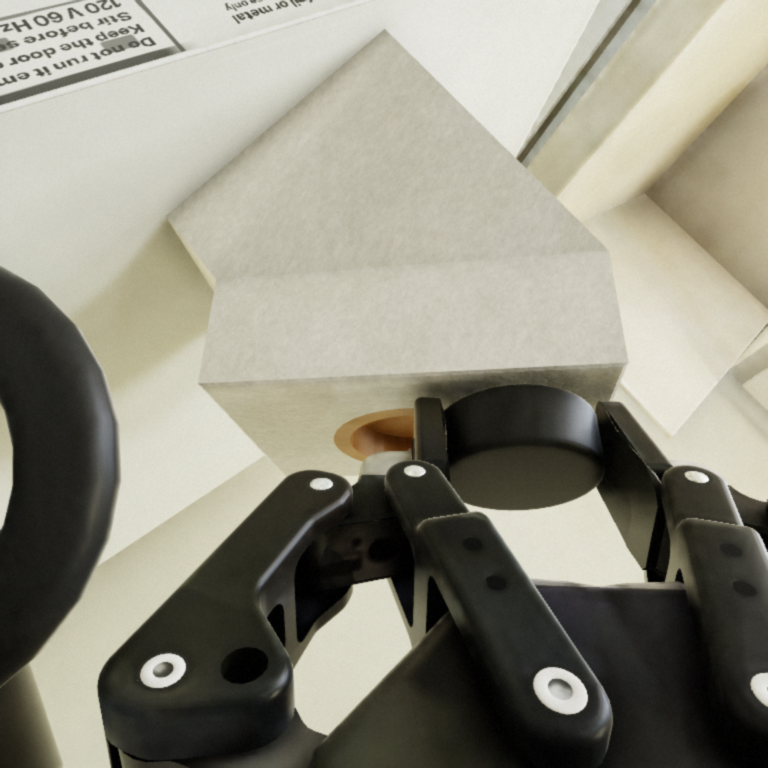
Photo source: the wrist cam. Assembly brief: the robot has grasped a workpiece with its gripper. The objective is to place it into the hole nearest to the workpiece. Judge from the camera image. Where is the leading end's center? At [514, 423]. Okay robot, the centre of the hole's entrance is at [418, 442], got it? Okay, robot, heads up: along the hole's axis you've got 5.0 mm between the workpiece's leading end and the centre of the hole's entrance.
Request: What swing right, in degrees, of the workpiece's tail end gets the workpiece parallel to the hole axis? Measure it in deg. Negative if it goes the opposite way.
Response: 0

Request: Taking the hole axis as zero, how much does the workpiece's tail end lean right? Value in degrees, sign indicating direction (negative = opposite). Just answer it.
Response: 0

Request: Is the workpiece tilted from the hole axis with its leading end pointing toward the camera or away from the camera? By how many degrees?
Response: Away, 7°

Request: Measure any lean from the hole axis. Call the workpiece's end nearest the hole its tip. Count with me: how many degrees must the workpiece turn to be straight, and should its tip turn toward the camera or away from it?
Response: 7 degrees, toward the camera.

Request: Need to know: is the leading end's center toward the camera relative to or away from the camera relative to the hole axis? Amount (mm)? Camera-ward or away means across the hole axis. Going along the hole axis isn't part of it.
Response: Toward, 25 mm

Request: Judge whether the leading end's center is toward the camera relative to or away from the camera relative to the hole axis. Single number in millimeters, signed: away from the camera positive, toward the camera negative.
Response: -25
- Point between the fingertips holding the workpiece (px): [512, 436]
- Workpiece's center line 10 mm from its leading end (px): [517, 456]
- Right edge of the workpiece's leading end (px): [595, 421]
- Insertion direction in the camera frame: [0.02, -0.90, 0.45]
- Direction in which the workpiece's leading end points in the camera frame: [0.04, -0.83, 0.55]
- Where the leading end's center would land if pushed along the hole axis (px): [513, 407]
